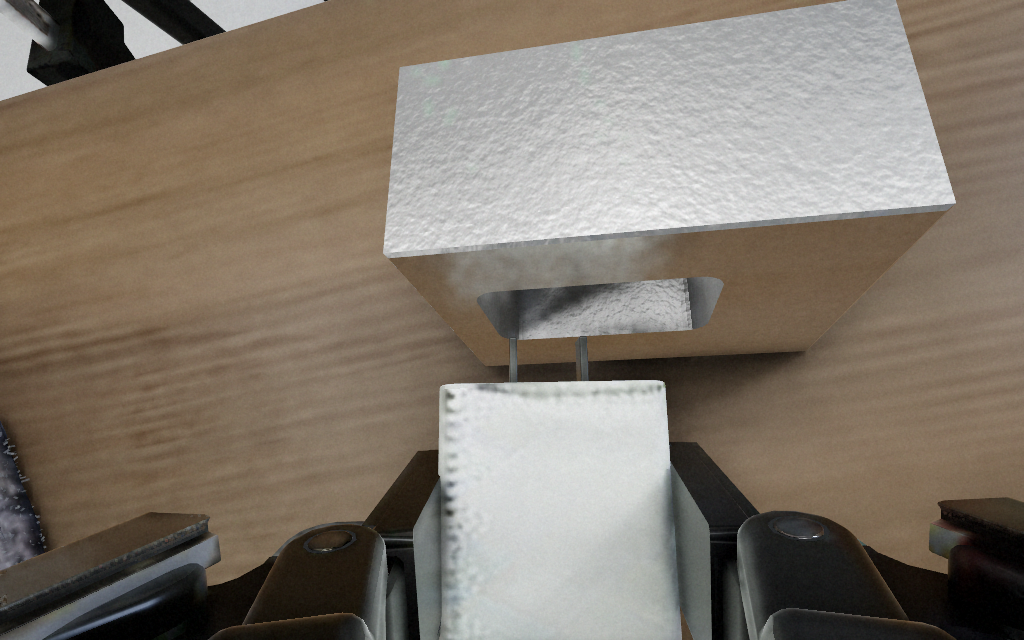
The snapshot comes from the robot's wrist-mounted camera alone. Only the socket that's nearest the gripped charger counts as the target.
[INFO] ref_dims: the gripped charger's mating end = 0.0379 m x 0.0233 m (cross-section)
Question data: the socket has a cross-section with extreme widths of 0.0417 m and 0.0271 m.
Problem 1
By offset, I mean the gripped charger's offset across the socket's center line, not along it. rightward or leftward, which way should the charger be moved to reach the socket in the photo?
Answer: rightward

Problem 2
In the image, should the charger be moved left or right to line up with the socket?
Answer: Right

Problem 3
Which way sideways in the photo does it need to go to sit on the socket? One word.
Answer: right

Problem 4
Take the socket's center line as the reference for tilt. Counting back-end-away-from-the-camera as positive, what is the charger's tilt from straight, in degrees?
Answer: 8 degrees
